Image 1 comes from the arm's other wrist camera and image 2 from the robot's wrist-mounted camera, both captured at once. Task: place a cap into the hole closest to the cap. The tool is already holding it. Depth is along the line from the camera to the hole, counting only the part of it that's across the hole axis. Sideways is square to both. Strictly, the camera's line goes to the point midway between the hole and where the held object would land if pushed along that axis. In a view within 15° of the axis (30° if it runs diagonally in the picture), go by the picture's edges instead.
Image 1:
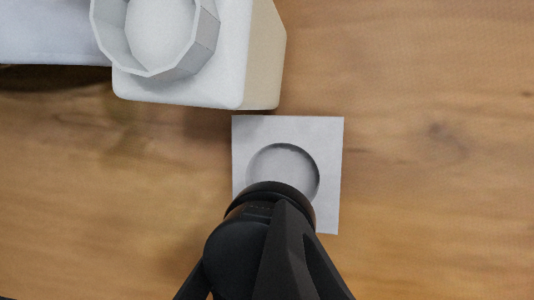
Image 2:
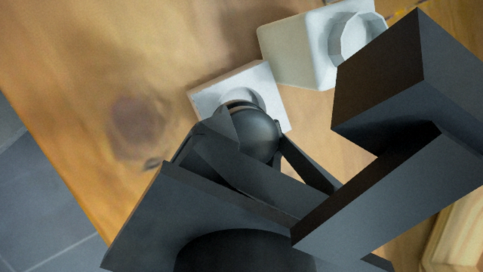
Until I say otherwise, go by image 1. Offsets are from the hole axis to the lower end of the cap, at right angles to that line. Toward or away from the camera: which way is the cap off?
Away from the camera
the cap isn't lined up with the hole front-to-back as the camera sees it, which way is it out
back, away from the camera
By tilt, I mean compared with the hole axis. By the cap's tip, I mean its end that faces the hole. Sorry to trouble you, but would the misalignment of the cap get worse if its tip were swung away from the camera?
No
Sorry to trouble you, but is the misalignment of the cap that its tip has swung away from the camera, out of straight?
No
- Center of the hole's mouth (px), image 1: (281, 179)
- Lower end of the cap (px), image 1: (272, 220)
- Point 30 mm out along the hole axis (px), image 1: (272, 195)
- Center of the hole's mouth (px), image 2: (241, 113)
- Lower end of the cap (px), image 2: (238, 127)
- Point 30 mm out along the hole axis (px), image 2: (254, 120)
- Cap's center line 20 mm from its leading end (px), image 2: (244, 135)
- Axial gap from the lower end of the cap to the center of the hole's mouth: 2.95 cm
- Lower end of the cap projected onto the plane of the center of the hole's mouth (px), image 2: (227, 120)
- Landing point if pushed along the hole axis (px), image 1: (280, 200)
